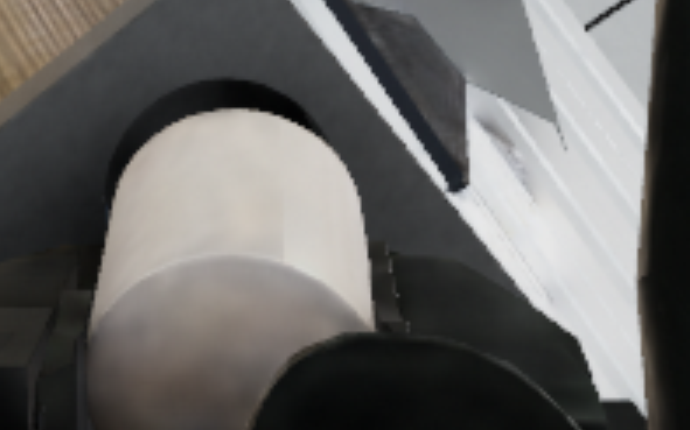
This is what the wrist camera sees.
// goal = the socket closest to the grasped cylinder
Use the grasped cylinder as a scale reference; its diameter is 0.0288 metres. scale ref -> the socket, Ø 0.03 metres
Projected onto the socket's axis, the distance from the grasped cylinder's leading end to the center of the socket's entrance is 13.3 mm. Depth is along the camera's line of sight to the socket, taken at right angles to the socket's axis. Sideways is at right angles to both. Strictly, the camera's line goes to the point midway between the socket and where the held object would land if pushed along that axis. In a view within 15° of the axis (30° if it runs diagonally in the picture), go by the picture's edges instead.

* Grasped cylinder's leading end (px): (236, 220)
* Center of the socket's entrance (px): (223, 196)
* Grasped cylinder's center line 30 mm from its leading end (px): (233, 384)
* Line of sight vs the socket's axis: 16°
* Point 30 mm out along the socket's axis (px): (257, 269)
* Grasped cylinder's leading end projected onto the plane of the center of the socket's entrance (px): (222, 191)
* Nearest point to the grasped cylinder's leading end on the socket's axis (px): (236, 225)
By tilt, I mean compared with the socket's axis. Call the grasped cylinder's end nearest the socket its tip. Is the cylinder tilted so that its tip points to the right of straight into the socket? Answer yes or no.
yes
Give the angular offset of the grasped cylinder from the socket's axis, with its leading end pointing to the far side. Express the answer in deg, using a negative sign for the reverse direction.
-11
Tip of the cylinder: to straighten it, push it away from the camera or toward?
Away
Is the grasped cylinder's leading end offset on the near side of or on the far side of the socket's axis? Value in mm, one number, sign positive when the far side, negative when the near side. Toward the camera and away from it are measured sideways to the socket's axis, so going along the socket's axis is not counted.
-0.6
